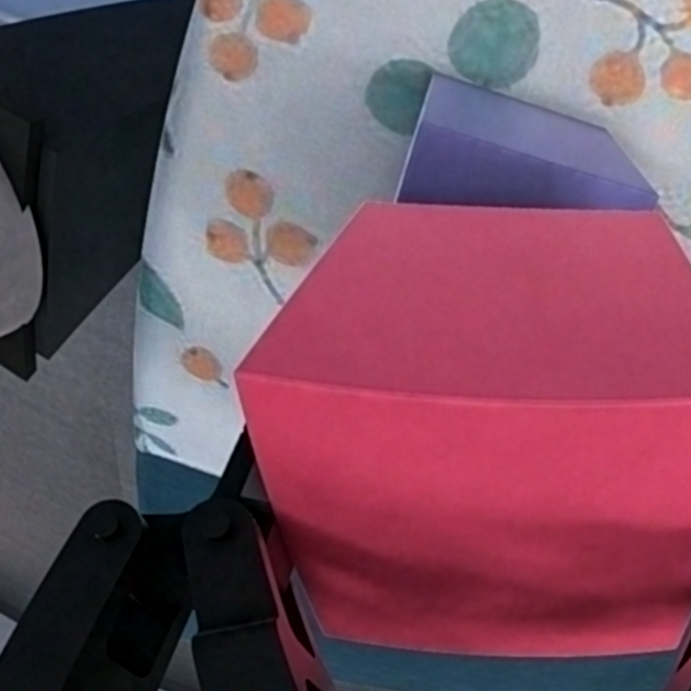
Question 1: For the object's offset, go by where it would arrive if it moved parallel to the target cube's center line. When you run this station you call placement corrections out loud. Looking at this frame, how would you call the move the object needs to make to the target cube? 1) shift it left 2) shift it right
2

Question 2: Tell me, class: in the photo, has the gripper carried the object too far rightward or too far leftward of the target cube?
It has carried it too far leftward.

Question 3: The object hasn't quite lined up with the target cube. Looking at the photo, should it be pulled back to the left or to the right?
It should be pulled back to the right.

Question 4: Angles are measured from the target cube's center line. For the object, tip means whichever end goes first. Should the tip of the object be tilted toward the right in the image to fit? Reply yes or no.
no

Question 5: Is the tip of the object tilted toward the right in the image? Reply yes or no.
yes

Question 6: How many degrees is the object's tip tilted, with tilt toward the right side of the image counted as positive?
5°

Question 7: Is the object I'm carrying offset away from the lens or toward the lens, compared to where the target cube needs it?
It's offset away from the lens.

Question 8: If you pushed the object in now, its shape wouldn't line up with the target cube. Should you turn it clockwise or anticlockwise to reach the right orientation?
Turn it clockwise.

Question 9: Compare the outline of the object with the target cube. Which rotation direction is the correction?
Clockwise

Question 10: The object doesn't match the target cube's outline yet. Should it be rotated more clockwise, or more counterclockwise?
It should be rotated more clockwise.

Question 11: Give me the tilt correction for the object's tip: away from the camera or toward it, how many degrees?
Toward the camera, 4°
